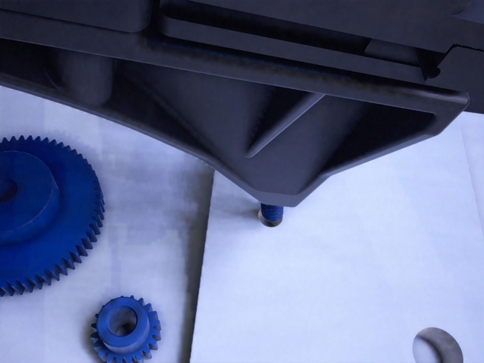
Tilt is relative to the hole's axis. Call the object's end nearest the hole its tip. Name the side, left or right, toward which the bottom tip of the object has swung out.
right

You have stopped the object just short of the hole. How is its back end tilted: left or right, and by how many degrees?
Left, 10°

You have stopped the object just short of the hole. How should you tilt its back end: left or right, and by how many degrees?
Right, 10°
